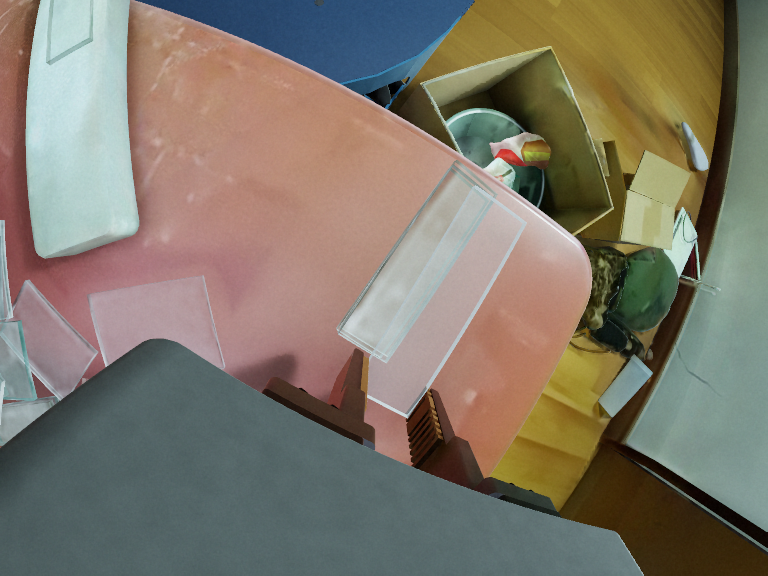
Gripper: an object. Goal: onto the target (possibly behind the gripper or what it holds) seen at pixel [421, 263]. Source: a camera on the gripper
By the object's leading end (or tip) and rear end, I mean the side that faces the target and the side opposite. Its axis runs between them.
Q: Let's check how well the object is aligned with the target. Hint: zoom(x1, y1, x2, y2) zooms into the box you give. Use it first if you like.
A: zoom(150, 0, 620, 470)
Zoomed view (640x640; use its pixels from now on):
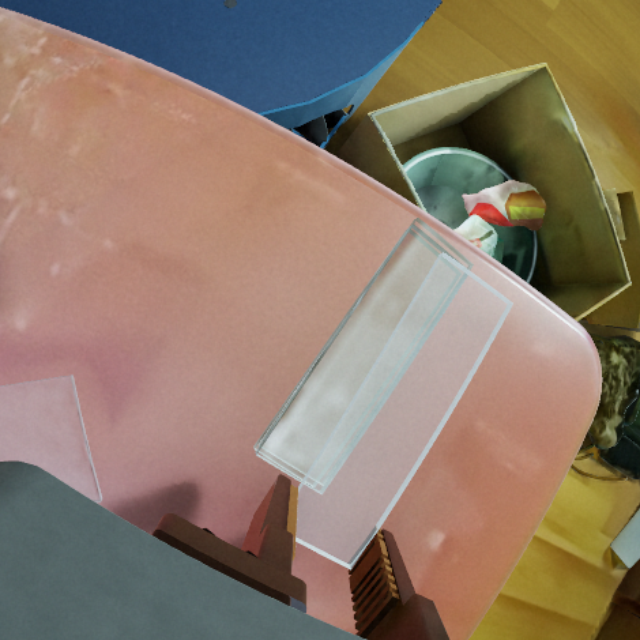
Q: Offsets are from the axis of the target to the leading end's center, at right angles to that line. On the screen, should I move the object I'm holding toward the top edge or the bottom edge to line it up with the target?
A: top
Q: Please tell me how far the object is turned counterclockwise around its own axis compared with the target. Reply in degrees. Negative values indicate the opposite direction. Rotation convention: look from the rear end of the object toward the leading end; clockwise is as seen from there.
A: 3
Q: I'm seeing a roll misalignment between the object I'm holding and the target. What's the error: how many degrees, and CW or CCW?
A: 3° CCW
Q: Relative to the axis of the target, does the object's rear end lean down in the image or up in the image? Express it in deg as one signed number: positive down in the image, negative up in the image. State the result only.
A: -1
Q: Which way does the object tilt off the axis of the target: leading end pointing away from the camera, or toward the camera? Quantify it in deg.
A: 7 degrees away
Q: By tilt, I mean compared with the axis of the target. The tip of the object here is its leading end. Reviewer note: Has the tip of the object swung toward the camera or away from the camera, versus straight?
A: The tip has swung 7° away from the camera.
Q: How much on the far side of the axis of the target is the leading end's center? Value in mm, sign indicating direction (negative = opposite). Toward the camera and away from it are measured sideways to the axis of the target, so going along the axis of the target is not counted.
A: 8.6
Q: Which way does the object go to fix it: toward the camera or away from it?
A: Toward the camera, 8.6 mm.
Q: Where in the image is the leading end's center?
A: x=396, y=412
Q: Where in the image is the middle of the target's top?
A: x=369, y=358
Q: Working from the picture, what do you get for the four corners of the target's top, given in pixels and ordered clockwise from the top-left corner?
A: x=413, y=222, x=471, y=271, x=322, y=496, x=254, y=455
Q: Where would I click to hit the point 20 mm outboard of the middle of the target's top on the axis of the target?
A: x=391, y=364
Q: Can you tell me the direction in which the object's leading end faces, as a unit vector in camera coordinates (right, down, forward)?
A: [-0.11, -0.09, 0.99]
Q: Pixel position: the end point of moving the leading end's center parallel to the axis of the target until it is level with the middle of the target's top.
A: x=379, y=404
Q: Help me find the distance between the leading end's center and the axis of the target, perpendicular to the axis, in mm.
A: 15.3
